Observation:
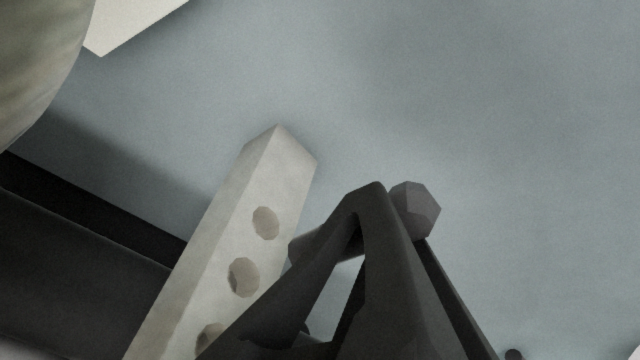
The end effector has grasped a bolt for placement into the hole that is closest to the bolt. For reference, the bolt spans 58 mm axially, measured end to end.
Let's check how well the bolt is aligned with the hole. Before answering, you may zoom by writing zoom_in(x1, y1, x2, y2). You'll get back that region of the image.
zoom_in(140, 70, 430, 360)
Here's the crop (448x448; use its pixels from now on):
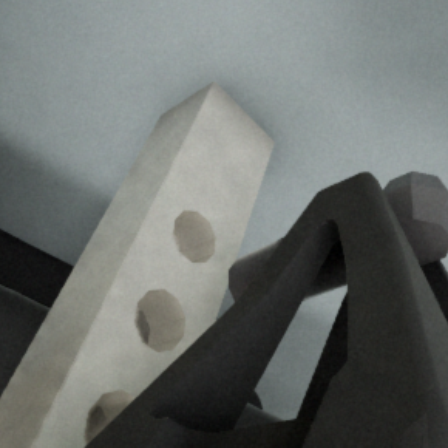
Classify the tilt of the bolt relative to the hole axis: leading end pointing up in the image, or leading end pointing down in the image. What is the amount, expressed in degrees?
down, 3°
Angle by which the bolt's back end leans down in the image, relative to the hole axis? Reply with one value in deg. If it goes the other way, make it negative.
-3
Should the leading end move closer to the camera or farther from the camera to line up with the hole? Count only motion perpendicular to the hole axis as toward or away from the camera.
closer
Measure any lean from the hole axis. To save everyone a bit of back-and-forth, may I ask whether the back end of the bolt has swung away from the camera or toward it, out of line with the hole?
Away
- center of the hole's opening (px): (161, 319)
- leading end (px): (249, 287)
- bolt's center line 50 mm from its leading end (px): (422, 216)
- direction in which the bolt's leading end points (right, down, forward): [-0.75, 0.40, 0.52]
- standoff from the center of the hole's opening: 31.2 mm
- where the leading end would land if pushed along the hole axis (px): (172, 312)
